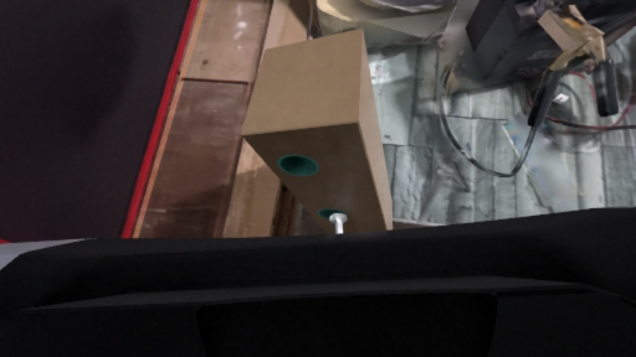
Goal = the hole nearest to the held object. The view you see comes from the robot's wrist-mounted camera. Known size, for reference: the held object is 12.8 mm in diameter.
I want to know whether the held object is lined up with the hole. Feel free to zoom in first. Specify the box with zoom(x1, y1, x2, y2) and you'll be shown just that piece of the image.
zoom(280, 160, 410, 290)
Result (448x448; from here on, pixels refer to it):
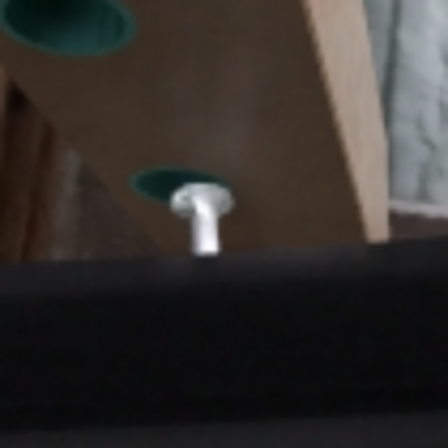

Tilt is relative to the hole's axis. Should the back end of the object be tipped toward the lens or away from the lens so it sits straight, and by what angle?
Away from the lens, 8°

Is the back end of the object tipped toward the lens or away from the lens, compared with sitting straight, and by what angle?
Toward the lens, 8°

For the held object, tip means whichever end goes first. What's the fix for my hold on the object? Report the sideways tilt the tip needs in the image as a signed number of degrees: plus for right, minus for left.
7°

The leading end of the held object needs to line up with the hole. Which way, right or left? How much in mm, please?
left, 3.7 mm

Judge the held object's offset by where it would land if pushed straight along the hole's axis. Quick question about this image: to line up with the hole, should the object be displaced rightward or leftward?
It should be displaced leftward.
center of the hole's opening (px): (179, 187)
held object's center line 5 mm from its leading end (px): (203, 225)
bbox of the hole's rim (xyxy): [136, 170, 223, 202]
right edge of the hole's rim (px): (224, 191)
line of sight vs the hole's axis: 70°
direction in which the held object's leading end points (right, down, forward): [-0.02, -0.81, 0.58]
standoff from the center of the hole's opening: 1.9 mm
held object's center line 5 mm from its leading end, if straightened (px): (199, 226)
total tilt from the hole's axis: 11°
